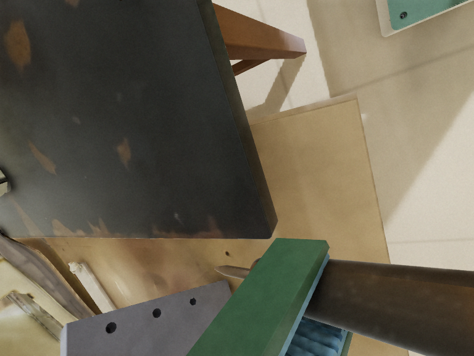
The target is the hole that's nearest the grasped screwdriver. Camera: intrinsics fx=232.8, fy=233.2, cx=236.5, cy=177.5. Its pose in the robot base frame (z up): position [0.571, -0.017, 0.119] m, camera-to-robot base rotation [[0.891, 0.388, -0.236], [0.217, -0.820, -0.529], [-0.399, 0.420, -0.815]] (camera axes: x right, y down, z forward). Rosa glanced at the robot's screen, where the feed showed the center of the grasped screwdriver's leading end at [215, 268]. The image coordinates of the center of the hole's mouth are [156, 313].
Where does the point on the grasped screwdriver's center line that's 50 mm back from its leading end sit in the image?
[278, 280]
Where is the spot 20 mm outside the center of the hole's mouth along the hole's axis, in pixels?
[166, 306]
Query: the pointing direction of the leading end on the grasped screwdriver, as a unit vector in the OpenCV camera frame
[-0.64, 0.18, 0.75]
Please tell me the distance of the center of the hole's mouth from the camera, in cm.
23.4 cm
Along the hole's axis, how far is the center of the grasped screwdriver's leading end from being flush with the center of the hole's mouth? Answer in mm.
93 mm
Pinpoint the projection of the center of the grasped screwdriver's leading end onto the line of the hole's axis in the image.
[215, 275]
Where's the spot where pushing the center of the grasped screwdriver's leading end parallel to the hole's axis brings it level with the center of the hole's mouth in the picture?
[157, 307]
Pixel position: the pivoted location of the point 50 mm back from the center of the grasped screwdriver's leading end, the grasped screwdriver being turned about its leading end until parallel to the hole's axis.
[268, 231]
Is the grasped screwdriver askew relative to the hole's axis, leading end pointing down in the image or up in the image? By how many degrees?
Up, 24°
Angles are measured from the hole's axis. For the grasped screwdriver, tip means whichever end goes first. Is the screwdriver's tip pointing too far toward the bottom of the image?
No
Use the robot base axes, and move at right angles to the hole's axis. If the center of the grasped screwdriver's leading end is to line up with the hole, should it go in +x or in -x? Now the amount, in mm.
+x, 2 mm
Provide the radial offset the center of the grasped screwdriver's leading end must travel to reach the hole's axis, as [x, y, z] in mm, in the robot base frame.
[2.0, -0.9, 3.6]
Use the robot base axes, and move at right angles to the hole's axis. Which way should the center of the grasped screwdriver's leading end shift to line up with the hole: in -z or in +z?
+z
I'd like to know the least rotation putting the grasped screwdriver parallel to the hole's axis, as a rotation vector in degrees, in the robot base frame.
[-15, 7, 19]
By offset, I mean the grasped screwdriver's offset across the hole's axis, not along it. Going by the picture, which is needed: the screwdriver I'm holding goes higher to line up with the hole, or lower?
lower
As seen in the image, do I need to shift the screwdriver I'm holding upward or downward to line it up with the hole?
downward
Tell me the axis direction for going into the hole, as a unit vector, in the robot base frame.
[-0.42, -0.91, 0.00]
